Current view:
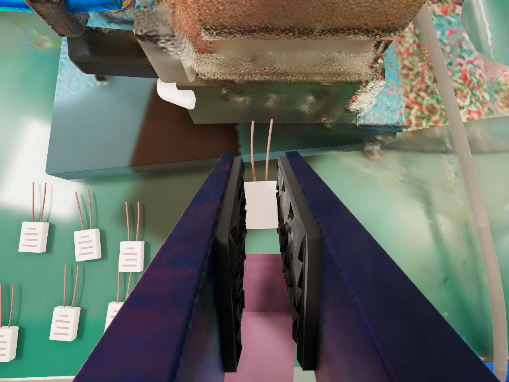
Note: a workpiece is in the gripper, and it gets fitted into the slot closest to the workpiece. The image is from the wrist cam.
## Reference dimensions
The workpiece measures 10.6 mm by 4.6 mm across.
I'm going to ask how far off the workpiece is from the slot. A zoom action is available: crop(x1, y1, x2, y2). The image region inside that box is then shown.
crop(130, 110, 370, 350)
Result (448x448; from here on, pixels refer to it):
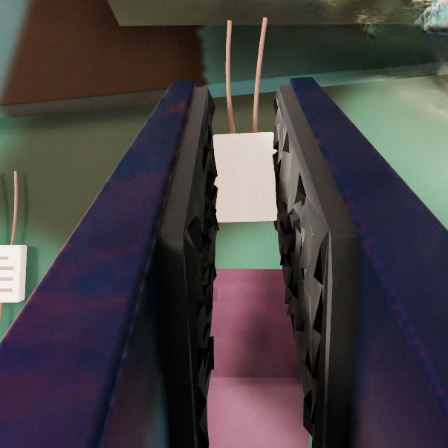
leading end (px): (247, 221)
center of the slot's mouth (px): (188, 293)
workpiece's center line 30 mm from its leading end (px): (241, 44)
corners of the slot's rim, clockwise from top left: (158, 286), (220, 286), (220, 301), (154, 300)
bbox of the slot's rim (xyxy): [154, 286, 220, 301]
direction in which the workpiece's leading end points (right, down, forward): [0.03, 1.00, -0.08]
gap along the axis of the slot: 14.9 mm
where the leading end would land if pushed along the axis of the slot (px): (244, 302)
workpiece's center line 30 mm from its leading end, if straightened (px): (252, 38)
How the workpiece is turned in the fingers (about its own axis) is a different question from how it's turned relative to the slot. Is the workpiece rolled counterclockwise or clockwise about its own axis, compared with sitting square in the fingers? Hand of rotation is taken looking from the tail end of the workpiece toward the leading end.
clockwise
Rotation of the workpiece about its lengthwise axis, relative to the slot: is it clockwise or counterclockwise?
clockwise
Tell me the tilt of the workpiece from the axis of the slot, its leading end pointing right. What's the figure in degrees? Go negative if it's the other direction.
3
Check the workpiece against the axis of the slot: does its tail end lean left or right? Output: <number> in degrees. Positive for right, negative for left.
-3
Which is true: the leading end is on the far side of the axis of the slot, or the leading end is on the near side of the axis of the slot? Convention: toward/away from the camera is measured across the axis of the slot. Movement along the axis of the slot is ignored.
near side
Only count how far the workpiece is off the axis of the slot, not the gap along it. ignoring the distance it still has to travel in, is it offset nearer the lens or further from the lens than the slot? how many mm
nearer the lens, 2.9 mm
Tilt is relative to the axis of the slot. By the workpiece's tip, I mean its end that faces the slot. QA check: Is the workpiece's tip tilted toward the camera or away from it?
The tip is tilted 19° toward the camera.
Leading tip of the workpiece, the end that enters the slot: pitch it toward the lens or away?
Away
